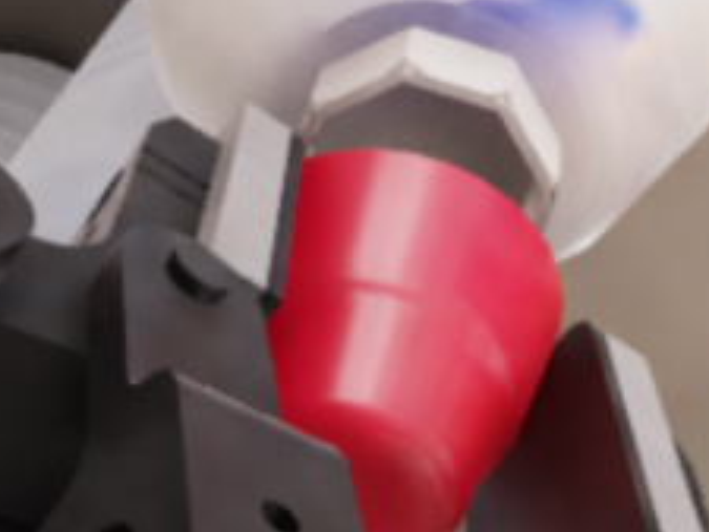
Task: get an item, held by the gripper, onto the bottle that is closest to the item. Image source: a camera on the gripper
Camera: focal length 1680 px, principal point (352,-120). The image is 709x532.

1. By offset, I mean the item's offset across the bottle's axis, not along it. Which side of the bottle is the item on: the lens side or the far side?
the far side

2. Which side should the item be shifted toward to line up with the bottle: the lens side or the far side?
the lens side

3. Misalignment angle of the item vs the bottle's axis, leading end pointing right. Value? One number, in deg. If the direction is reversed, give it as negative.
+0.2

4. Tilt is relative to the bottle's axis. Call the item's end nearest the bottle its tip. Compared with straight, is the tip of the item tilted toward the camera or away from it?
The tip is tilted 11.2° toward the camera.

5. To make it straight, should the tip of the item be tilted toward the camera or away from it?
The tip should be tilted 11.2° away from the camera.
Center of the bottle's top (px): (417,199)
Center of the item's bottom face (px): (389,284)
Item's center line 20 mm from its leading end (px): (358,432)
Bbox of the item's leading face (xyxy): [221, 143, 562, 413]
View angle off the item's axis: 41.8°
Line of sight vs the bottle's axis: 27.7°
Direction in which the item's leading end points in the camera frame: [0.16, -0.46, 0.87]
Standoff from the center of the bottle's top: 4.8 mm
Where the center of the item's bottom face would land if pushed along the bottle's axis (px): (394,261)
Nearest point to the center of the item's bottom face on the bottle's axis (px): (412,222)
